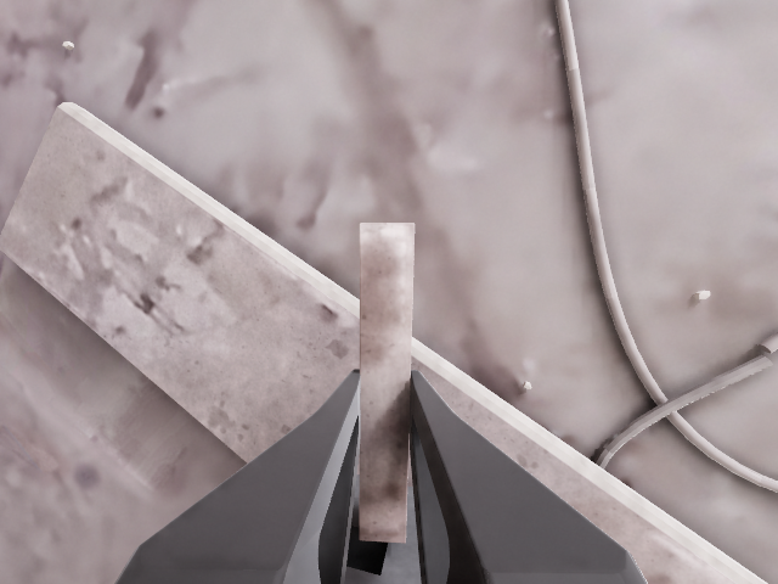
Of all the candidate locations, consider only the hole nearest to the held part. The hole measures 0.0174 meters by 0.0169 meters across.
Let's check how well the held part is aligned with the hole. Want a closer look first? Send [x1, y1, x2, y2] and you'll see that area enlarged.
[240, 334, 490, 584]
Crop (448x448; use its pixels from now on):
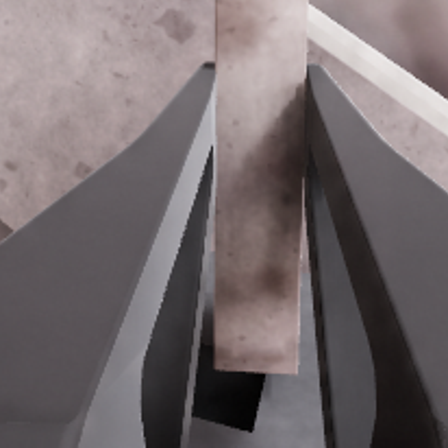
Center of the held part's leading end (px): x=257, y=339
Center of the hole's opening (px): x=218, y=383
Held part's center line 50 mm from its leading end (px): x=261, y=107
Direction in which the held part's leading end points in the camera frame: [-0.02, 0.99, 0.17]
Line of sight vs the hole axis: 47 degrees

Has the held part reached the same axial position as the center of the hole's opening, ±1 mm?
No
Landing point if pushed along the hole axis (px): x=253, y=376
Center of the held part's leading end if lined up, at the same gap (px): x=223, y=345
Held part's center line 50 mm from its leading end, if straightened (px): x=285, y=101

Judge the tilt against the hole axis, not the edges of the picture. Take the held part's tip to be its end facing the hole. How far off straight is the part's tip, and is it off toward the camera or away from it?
4°, away from the camera

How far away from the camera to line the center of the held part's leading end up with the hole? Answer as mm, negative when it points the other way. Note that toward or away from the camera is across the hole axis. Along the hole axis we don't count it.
-2.7

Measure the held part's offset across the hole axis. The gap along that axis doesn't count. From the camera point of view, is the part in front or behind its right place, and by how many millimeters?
Behind, 2.7 mm

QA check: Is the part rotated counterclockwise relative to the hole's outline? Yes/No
Yes

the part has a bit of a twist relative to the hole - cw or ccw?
ccw

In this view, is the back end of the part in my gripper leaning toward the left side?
Yes

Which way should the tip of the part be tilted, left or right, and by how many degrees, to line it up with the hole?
Left, 5 degrees
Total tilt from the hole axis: 7 degrees
